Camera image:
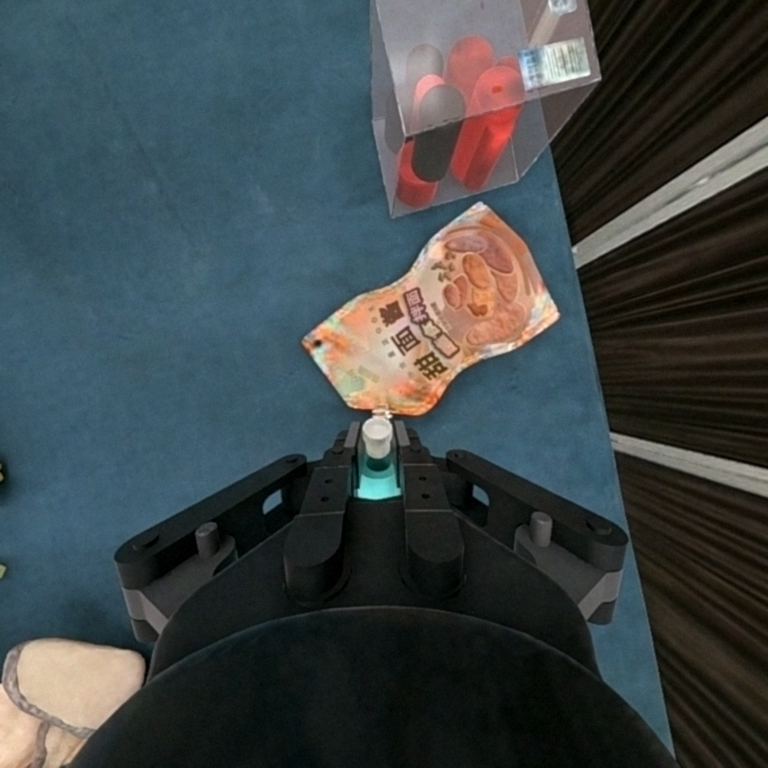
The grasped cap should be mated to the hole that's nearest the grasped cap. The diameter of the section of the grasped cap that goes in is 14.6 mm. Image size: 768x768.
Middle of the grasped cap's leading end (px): (378, 448)
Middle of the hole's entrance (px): (378, 462)
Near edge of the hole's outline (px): (378, 471)
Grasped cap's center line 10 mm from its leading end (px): (377, 438)
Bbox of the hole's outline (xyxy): [366, 454, 390, 471]
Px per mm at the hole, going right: 1.6
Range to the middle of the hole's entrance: 17.0 cm
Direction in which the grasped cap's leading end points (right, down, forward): [0.01, 0.78, 0.62]
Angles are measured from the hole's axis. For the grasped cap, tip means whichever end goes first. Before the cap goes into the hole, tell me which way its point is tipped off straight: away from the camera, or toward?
Away
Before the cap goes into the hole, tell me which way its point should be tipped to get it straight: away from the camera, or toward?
Toward
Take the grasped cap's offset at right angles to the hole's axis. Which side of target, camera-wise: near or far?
Far.
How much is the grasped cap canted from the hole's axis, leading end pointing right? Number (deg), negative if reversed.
0
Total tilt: 13 deg
